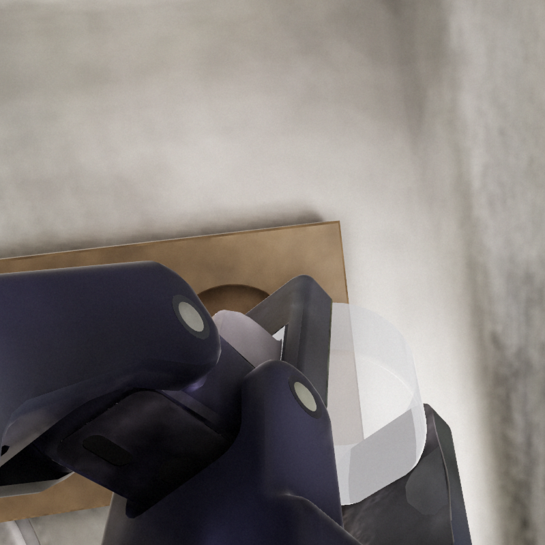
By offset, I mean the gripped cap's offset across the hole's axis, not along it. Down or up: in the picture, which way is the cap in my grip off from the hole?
up
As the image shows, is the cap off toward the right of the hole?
Yes
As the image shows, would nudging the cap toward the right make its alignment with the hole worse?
Yes
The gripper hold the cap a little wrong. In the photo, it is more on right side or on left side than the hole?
Right side
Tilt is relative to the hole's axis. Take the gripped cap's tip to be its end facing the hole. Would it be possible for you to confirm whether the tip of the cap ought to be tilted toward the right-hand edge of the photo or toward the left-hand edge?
It ought to be tilted toward the left-hand edge.
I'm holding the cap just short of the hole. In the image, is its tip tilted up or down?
Up
